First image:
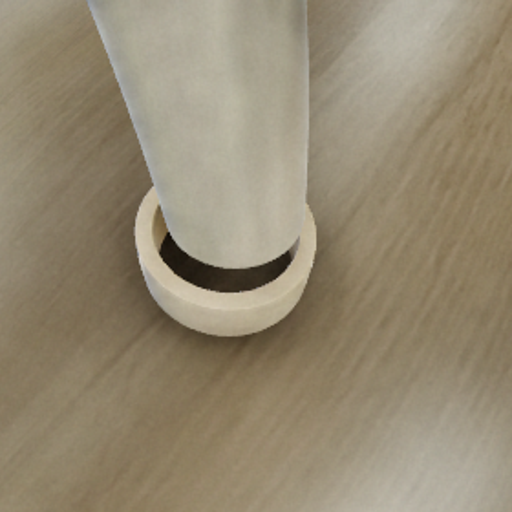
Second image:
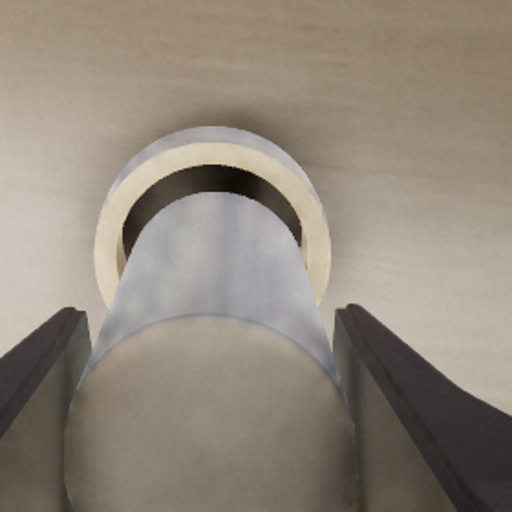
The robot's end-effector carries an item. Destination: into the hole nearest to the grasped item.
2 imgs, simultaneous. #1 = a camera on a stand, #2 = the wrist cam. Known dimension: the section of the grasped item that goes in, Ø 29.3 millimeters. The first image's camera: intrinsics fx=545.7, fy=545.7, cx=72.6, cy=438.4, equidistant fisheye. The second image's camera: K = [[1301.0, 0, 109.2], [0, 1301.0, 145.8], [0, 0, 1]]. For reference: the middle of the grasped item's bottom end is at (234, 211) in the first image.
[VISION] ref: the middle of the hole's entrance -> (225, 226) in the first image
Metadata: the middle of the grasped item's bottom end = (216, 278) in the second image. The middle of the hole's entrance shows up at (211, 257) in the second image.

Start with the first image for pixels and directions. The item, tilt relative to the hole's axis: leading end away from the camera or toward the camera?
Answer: Toward

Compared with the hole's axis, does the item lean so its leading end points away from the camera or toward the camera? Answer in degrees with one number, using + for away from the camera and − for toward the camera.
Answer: -2

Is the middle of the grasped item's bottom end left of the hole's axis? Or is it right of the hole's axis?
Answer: Right

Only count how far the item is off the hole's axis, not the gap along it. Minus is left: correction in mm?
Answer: -2 mm

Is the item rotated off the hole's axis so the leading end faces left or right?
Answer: Right
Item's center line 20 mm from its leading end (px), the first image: (226, 145)
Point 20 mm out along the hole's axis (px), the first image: (226, 168)
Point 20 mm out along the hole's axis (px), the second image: (212, 293)
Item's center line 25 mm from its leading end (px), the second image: (215, 313)
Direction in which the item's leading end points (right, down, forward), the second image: [0.09, -0.11, 0.99]
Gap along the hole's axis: 6 mm
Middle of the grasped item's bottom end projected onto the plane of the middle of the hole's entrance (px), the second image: (215, 267)
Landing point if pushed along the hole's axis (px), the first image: (234, 227)

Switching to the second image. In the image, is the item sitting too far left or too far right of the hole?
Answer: Right

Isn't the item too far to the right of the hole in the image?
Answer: Yes

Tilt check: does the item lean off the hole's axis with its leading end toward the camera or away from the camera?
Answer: Away

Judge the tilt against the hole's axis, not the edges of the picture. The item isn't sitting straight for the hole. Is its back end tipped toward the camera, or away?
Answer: Toward
